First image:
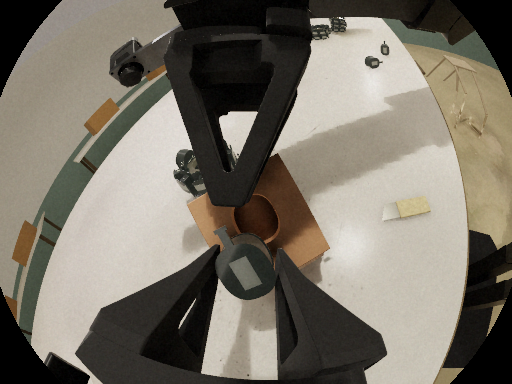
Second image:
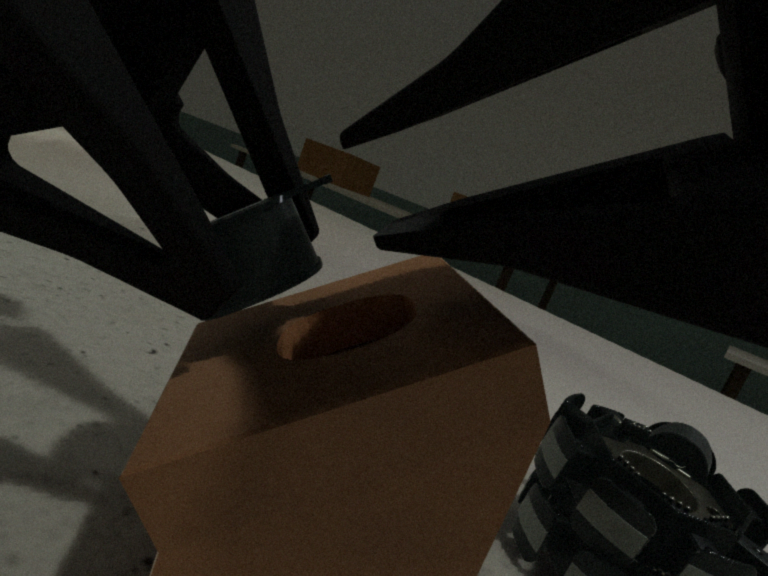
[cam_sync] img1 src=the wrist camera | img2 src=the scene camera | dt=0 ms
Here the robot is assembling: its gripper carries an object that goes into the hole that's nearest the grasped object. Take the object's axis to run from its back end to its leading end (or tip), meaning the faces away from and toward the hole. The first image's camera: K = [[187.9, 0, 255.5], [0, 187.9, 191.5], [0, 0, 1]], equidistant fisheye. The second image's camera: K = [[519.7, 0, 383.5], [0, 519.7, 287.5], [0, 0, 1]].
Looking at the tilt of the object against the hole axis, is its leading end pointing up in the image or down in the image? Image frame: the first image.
Up
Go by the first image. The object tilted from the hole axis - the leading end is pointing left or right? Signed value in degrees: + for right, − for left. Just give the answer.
0
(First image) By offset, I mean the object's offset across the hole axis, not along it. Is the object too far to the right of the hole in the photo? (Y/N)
N
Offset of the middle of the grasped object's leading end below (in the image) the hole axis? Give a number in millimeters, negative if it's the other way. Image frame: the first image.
23.0
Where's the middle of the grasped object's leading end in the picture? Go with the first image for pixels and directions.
(248, 258)
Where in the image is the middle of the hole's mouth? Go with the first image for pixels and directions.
(255, 220)
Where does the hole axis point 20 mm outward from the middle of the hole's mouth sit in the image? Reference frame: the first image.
(254, 223)
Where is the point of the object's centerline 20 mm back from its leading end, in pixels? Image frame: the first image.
(245, 273)
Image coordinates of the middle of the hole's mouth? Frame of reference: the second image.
(346, 324)
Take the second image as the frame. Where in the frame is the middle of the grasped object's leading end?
(262, 289)
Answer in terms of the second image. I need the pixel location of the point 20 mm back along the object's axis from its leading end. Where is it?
(227, 216)
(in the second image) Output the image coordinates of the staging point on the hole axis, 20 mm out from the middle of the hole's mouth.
(321, 244)
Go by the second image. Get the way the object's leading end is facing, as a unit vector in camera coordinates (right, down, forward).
[0.36, 0.89, 0.27]
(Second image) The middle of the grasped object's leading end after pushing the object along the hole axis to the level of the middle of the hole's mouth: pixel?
(275, 324)
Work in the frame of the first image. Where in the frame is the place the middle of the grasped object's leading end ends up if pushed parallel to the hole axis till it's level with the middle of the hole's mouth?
(249, 254)
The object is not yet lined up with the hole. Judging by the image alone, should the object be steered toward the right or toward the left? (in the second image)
Toward the right
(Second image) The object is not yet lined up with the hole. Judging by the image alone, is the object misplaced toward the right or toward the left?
Toward the left
